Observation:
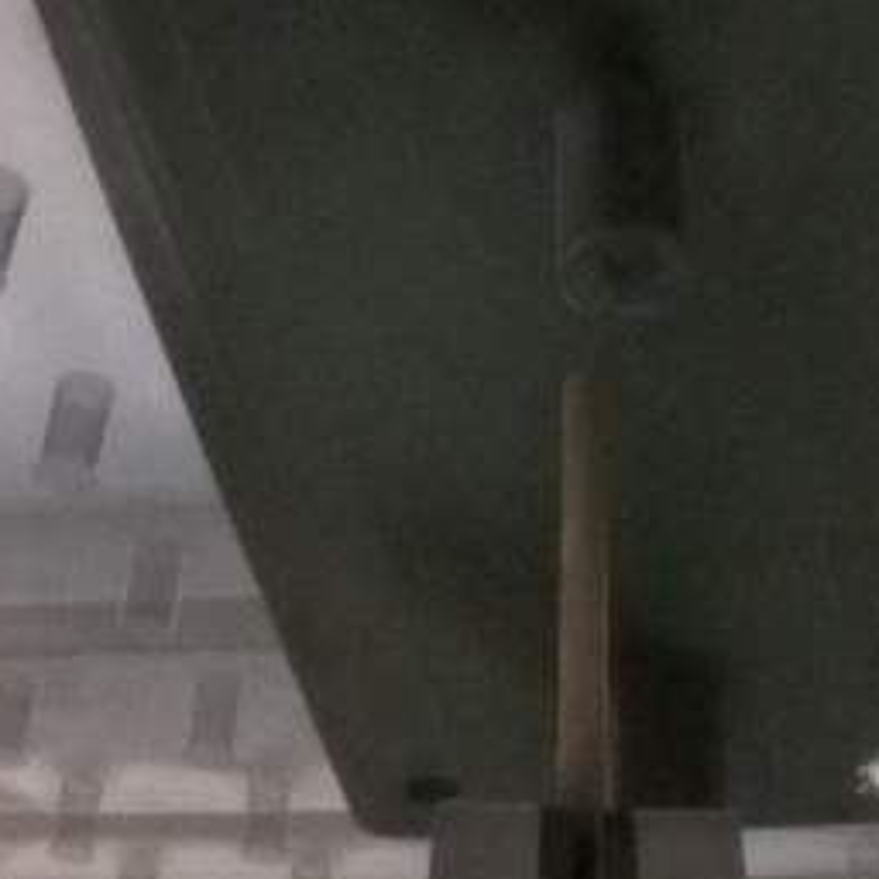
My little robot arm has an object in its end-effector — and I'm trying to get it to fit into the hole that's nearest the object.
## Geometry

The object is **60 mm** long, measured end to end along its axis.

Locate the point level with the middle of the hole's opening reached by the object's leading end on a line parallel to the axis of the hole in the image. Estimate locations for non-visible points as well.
(585, 324)

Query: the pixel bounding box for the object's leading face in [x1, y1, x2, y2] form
[564, 366, 607, 391]

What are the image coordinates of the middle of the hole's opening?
(625, 278)

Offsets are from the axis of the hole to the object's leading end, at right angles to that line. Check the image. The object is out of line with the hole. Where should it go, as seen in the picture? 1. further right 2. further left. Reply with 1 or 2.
1

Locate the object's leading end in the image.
(586, 379)

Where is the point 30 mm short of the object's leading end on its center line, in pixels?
(581, 869)

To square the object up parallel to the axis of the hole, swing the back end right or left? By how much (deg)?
Right, 1 degree

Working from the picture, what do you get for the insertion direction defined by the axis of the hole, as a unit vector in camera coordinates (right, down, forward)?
[0.02, -0.79, 0.61]

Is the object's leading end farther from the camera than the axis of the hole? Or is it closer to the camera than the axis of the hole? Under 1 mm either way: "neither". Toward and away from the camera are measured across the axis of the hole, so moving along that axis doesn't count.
Farther

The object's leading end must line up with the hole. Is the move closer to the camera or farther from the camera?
Closer

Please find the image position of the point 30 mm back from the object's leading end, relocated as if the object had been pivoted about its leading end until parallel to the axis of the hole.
(587, 848)

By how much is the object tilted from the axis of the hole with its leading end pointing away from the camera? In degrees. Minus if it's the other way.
-5
